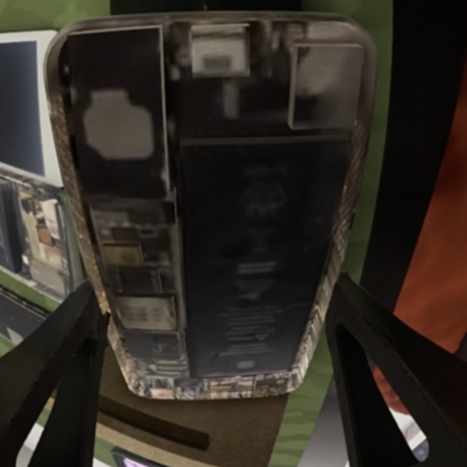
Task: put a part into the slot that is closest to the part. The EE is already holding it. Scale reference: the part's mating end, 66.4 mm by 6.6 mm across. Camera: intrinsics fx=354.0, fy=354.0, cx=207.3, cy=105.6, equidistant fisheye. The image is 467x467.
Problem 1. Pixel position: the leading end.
(215, 393)
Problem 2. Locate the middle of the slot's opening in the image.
(127, 415)
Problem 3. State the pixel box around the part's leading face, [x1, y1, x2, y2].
[144, 382, 287, 398]
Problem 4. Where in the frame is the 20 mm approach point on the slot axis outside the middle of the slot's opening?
(118, 387)
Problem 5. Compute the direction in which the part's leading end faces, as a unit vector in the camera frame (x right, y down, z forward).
[0.02, 0.95, 0.32]
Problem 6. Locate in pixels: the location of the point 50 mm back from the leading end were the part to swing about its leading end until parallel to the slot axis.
(214, 307)
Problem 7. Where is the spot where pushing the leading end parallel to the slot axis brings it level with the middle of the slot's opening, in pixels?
(215, 396)
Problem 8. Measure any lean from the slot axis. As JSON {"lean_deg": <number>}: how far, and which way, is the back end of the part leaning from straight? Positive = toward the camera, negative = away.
{"lean_deg": 11}
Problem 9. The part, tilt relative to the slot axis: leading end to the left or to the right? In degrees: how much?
Right, 2°
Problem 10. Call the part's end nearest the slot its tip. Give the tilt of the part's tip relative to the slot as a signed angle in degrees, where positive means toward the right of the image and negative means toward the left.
+2°
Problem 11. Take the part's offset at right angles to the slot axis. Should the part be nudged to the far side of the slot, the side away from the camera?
No
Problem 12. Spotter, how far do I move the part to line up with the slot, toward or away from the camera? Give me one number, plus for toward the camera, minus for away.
+5 mm
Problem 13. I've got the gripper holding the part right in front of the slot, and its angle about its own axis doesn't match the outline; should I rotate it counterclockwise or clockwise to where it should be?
Rotate it 21° clockwise.
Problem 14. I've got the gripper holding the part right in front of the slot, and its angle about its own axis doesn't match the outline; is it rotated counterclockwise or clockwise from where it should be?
It's rotated 21° counterclockwise from where it should be.
